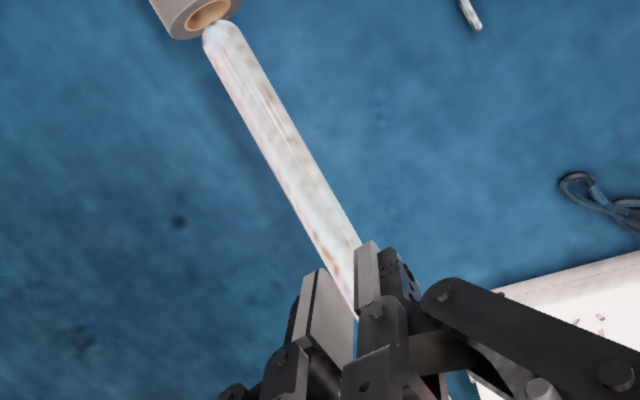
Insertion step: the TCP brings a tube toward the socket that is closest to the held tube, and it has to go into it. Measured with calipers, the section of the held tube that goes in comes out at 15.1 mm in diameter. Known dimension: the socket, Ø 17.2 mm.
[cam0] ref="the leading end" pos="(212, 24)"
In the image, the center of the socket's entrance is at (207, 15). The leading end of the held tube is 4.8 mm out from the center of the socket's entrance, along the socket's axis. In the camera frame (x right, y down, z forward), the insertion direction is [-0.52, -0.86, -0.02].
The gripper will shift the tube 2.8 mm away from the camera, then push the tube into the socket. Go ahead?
No. Swing the tube's back end 4 degrees away from the camera, pivoting on its leading end. Then make that move, and guide it straight in.
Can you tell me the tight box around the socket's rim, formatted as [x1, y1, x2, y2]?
[187, 0, 227, 29]
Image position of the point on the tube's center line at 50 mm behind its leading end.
(279, 140)
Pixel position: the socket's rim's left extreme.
(187, 27)
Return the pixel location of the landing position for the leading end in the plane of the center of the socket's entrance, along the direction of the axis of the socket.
(206, 12)
